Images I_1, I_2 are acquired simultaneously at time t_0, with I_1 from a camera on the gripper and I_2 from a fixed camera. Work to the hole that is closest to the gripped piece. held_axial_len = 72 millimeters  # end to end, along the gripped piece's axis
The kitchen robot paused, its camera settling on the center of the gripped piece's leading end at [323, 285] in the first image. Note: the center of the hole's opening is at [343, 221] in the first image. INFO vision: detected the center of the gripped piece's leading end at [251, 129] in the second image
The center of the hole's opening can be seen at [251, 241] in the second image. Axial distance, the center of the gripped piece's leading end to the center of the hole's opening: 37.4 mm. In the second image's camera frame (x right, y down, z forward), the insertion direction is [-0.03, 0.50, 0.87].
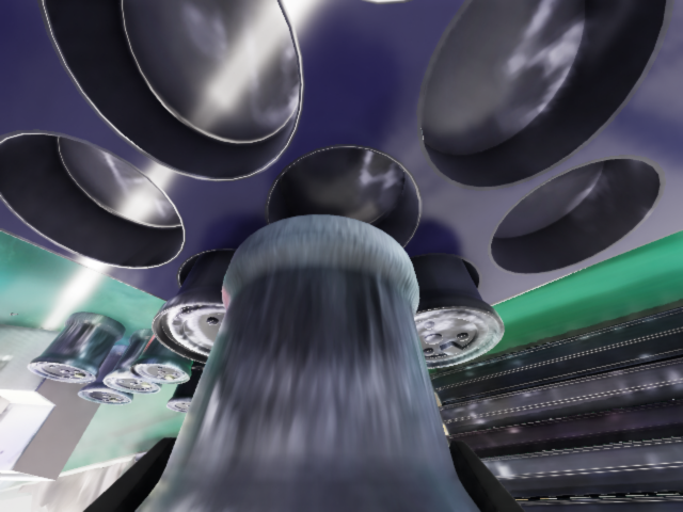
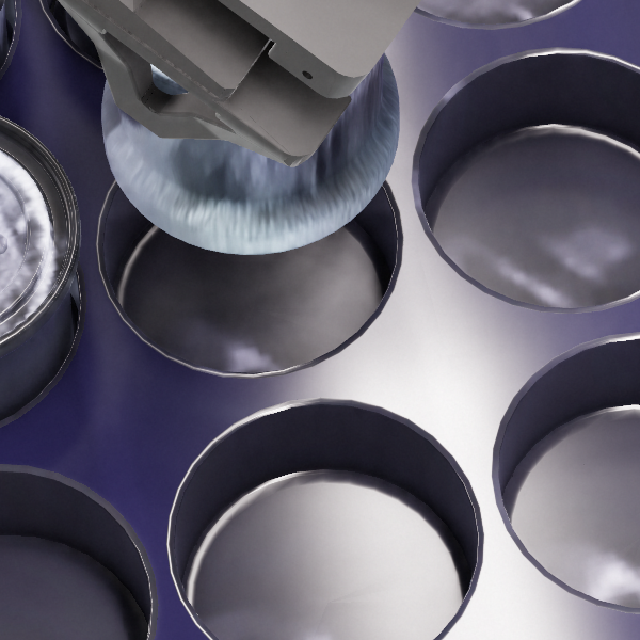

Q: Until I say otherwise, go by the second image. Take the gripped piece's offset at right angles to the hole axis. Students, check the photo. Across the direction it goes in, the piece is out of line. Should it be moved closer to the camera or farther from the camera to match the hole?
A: Closer
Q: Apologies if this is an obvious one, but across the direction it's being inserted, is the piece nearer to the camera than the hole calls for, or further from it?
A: further
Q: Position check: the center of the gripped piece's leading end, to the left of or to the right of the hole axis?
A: Right
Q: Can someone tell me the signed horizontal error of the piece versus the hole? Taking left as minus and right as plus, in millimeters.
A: +1 mm
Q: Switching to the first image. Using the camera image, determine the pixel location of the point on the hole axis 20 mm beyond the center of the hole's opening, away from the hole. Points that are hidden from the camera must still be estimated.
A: [344, 249]
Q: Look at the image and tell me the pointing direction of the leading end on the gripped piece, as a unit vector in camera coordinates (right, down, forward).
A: [-0.01, -0.71, 0.71]
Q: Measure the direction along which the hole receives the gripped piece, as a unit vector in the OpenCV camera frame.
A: [-0.01, -0.70, 0.71]
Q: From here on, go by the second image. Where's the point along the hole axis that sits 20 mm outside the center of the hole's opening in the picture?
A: [249, 199]
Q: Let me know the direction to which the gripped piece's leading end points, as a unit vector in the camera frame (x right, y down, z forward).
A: [-0.03, 0.50, 0.86]
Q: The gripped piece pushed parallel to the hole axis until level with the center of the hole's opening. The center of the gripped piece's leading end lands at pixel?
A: [255, 209]
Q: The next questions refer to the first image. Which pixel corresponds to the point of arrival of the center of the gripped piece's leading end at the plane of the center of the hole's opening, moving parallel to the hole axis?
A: [326, 227]
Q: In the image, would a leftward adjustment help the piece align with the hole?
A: No
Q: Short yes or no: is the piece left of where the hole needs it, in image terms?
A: Yes
